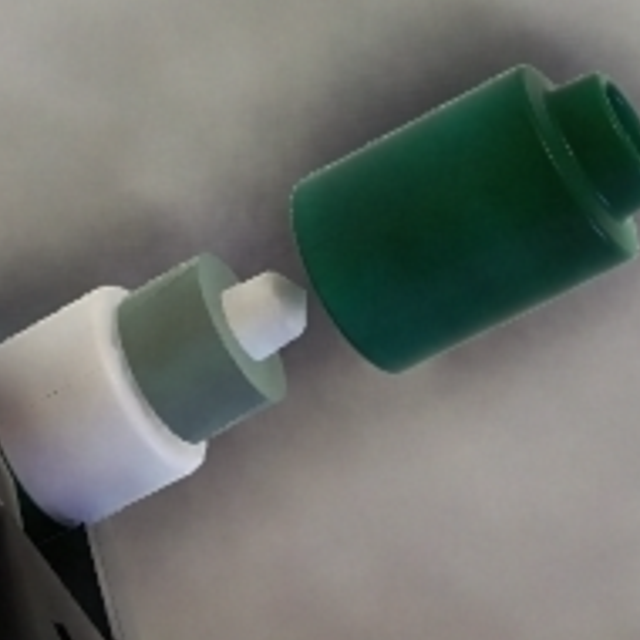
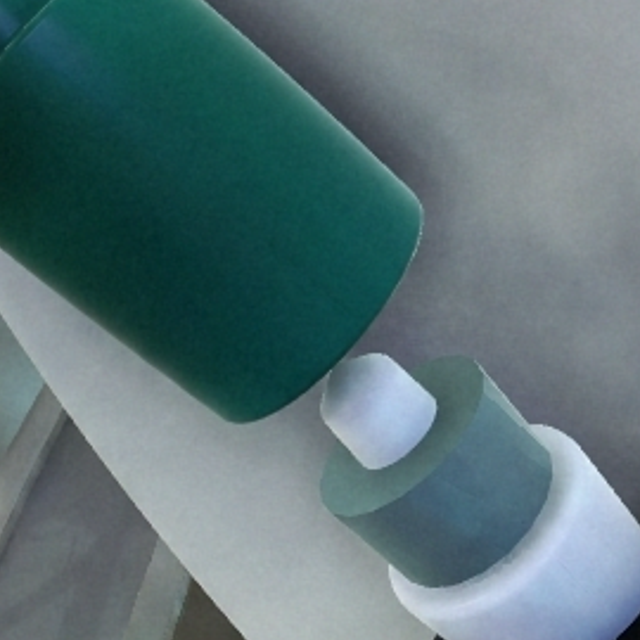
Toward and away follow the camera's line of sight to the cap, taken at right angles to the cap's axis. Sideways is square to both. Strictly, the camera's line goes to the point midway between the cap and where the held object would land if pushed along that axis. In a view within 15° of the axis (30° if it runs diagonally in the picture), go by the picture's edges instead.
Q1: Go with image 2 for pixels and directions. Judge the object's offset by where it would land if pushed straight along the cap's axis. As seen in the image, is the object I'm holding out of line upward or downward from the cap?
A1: downward

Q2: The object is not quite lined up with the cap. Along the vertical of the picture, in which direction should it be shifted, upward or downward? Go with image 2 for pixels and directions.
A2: Upward

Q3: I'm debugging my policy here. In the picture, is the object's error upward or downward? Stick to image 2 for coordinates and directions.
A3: Downward

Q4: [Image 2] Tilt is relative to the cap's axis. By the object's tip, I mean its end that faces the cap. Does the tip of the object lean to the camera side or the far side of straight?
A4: It leans to the far side, by 4.1°.

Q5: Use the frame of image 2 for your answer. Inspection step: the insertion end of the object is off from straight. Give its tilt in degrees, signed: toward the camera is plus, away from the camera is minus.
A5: -4.1°

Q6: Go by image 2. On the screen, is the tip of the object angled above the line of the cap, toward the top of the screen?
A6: Yes
